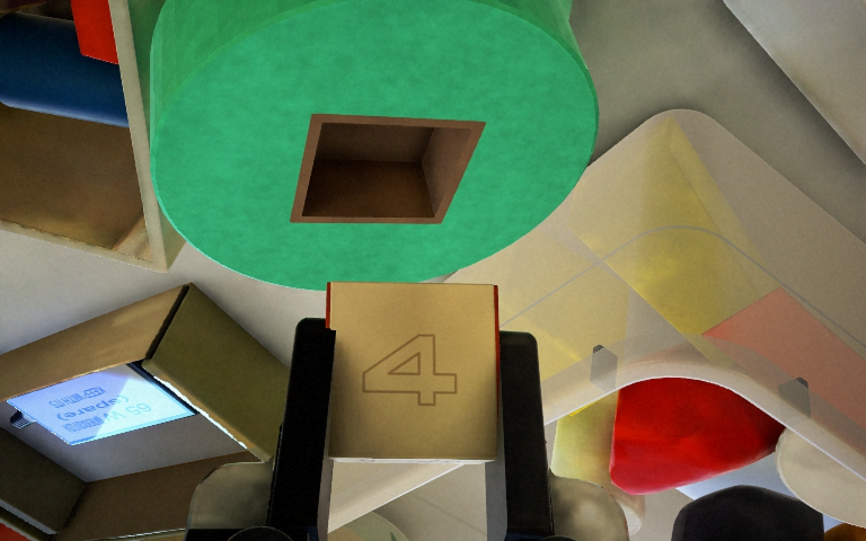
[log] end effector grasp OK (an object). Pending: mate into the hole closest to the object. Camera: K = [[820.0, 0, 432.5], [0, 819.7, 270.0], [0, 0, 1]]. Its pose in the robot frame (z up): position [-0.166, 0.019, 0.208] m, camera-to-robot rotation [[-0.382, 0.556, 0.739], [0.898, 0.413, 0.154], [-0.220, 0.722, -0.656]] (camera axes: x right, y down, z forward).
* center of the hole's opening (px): [383, 174]
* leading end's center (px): [410, 299]
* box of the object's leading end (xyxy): [325, 279, 498, 316]
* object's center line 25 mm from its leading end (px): [408, 435]
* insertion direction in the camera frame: [-0.18, -0.83, 0.53]
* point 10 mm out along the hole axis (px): [390, 210]
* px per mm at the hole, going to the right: 4.5
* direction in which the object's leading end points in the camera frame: [0.01, -0.97, 0.25]
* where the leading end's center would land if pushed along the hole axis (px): [381, 150]
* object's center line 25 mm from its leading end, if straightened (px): [435, 423]
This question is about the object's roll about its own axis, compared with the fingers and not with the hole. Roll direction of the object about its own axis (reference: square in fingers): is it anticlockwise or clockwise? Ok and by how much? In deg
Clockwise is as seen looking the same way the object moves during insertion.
anticlockwise, 1.2°
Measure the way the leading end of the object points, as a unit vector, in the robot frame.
[-0.35, -0.35, -0.87]
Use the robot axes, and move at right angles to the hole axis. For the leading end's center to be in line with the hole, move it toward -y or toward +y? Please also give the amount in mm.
+y, 3.0 mm
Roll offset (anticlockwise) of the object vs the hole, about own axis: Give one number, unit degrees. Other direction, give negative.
14.1
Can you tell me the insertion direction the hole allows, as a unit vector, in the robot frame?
[0.00, -0.42, -0.91]
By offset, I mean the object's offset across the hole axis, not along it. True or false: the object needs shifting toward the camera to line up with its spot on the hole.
False
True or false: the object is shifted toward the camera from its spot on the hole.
True
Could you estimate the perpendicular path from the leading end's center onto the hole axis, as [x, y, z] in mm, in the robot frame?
[7.4, 3.0, -1.4]
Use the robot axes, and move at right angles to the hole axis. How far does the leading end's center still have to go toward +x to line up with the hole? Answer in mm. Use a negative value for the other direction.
7.4
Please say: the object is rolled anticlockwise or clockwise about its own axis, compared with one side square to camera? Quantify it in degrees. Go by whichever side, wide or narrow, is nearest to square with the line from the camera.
clockwise, 0.8°
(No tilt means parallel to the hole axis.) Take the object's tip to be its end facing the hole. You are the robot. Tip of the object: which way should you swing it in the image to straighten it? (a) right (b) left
b
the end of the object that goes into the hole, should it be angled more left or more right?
left
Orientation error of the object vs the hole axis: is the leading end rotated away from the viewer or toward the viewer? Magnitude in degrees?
toward, 17.4°
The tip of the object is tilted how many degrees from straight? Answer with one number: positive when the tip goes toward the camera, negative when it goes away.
+17.4°
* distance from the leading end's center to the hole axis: 8.1 mm
